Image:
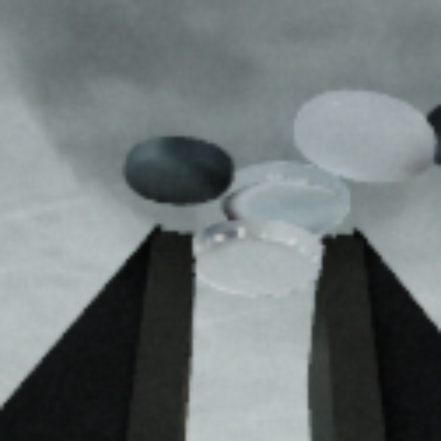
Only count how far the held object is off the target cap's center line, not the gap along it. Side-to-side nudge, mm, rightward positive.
3.7 mm

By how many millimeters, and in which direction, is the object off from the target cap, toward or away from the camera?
2.0 mm toward the camera

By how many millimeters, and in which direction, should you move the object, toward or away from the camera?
2.0 mm away from the camera
